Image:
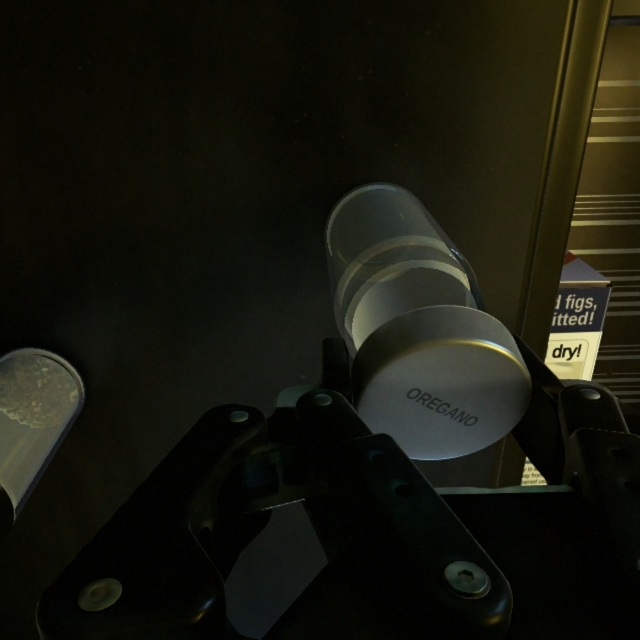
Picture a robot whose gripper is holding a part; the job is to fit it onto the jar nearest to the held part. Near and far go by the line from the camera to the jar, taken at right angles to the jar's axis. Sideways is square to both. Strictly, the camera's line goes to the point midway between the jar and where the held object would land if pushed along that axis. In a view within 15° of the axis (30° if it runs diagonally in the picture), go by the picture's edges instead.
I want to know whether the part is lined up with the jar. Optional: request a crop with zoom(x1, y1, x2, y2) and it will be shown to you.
zoom(260, 210, 560, 510)
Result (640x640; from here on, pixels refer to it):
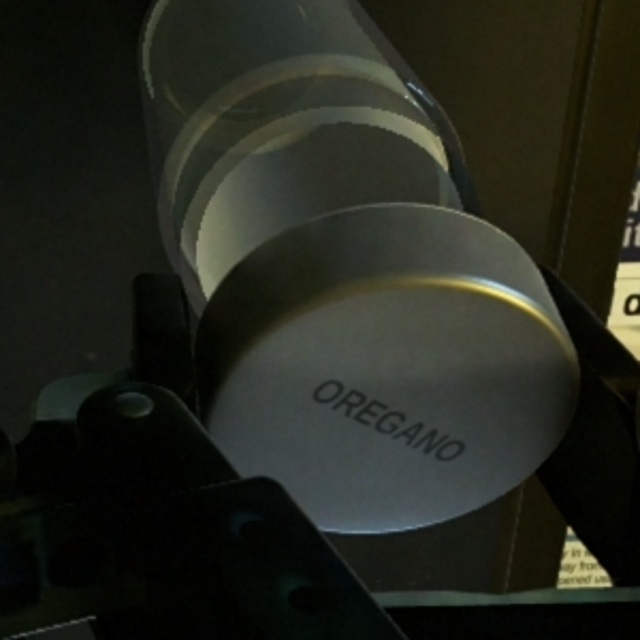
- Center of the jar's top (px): (315, 210)
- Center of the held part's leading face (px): (369, 340)
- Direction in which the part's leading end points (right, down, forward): [-0.02, -0.63, 0.78]
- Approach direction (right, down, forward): [-0.04, -0.44, 0.90]
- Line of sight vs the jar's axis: 27 deg
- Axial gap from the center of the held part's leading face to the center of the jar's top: 20 mm
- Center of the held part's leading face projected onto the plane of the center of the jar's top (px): (337, 265)
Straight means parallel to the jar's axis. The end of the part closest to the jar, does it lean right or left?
It leans right.
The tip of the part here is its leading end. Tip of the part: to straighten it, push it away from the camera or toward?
Away
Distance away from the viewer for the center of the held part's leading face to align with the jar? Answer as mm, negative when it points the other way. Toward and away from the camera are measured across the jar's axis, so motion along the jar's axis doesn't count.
-10
